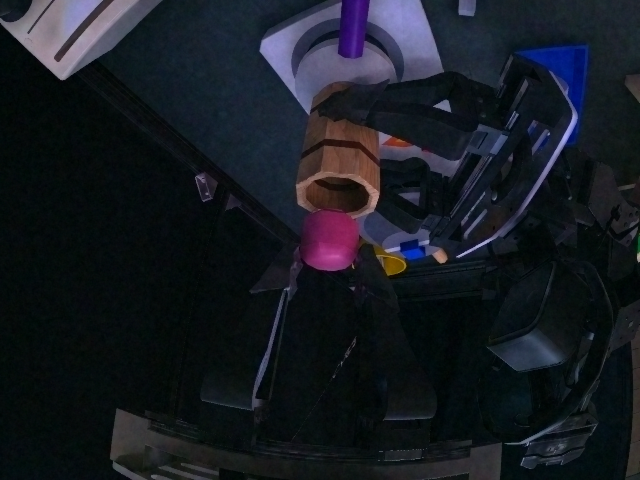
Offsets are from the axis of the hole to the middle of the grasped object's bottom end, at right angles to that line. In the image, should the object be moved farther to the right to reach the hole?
Yes
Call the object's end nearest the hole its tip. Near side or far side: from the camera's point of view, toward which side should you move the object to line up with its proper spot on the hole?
Near side
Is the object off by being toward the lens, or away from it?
Away from the lens, 2 mm.
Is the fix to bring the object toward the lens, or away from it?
Toward the lens, 2 mm.
